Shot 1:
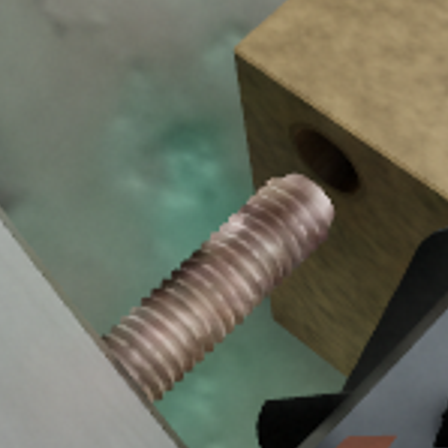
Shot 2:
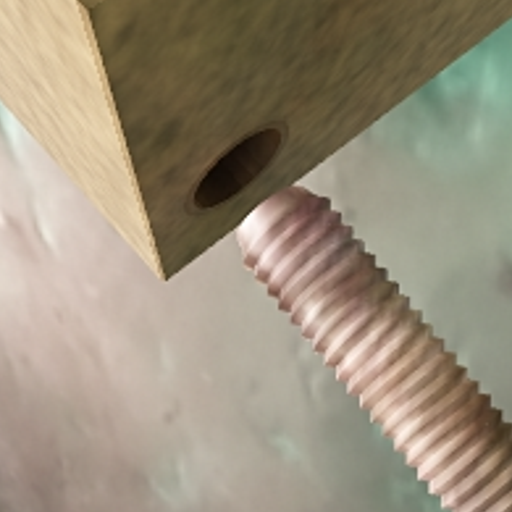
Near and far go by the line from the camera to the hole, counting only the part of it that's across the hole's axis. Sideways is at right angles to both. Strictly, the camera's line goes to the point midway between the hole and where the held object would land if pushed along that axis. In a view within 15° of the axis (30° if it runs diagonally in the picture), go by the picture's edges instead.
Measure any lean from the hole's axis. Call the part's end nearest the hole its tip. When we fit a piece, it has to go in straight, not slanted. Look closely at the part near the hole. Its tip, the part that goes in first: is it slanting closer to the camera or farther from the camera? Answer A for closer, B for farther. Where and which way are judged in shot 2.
B
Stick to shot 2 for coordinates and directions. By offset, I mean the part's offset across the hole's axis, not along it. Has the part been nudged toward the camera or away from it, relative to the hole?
Toward it
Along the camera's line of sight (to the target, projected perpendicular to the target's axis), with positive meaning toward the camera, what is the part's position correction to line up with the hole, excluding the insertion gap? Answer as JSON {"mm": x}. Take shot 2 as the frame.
{"mm": -3.1}
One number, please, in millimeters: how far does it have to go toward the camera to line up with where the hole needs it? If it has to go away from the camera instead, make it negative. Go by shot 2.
-3.1 mm
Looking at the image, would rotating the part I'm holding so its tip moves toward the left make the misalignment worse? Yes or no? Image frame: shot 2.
No
